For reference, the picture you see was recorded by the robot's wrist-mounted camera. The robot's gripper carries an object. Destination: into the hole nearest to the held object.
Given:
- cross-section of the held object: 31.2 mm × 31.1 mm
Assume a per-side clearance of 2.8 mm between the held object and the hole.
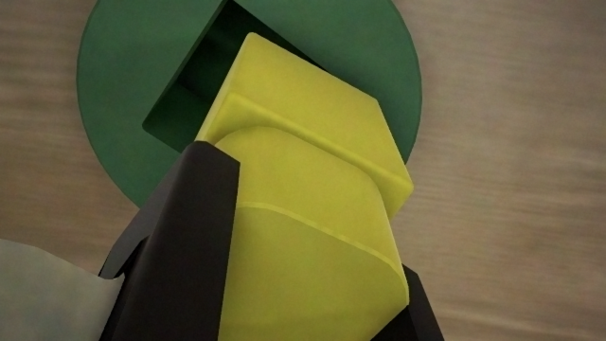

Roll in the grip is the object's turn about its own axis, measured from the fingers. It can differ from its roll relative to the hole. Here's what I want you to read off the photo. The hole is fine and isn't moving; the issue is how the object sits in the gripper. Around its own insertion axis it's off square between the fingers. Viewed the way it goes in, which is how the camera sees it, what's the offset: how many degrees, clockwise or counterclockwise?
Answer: 8 degrees counterclockwise
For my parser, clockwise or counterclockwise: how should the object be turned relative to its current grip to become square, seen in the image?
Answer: clockwise
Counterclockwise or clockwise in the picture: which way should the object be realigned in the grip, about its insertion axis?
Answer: clockwise
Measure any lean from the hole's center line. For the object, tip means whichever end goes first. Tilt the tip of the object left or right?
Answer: Right
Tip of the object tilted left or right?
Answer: Left
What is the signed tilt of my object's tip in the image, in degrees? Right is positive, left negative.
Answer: -2°
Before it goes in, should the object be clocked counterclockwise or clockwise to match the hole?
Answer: clockwise
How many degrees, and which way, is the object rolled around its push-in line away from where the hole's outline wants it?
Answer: 8° counterclockwise.
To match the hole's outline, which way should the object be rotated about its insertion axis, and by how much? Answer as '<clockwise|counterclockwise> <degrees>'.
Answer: clockwise 8
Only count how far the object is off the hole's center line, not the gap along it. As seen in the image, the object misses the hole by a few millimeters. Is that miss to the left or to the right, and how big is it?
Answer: To the right, 7.7 mm
